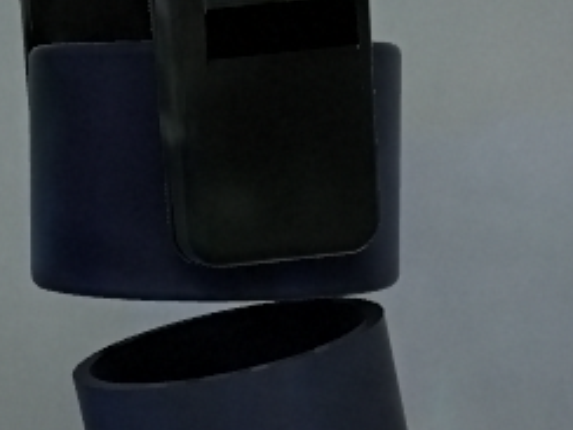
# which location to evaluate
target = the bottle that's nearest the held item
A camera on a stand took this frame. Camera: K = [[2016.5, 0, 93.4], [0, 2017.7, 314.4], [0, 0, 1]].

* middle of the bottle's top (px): [226, 340]
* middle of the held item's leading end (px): [214, 284]
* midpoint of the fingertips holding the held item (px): [195, 257]
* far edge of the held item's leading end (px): [208, 268]
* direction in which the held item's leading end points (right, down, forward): [0.01, 0.99, 0.11]
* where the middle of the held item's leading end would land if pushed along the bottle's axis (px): [225, 335]
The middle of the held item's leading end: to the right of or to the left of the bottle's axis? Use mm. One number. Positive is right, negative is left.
-0.1
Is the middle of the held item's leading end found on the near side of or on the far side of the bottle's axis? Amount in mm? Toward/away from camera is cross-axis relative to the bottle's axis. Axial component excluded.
2.9 mm to the far side
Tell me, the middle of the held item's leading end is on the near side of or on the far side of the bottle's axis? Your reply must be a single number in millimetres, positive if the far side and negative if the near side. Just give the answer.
2.9
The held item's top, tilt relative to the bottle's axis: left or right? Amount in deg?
12° right
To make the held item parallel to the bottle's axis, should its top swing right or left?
left
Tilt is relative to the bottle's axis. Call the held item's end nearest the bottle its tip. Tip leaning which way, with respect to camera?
Toward the camera.
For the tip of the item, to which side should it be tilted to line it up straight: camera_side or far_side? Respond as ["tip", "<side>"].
["tip", "far_side"]
